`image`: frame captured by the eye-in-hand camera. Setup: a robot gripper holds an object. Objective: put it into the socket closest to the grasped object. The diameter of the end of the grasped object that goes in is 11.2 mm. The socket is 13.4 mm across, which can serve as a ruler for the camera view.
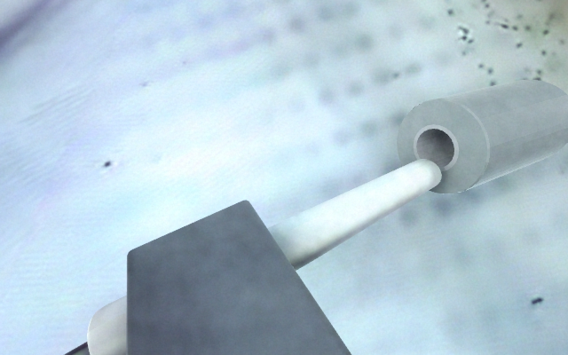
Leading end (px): (428, 171)
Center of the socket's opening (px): (433, 148)
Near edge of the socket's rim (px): (452, 141)
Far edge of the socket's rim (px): (418, 154)
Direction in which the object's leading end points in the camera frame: [0.87, -0.37, 0.33]
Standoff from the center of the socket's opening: 4.1 mm
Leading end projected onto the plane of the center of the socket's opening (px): (437, 168)
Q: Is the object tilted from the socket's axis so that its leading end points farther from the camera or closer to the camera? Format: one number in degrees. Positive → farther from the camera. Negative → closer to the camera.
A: 1
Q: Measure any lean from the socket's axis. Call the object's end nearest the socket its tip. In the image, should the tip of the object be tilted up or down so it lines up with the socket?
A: down
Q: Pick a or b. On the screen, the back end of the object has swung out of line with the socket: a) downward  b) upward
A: a
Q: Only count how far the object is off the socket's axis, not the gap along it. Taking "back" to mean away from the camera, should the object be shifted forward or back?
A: forward
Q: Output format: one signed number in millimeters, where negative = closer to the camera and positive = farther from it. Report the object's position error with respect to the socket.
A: 1.5
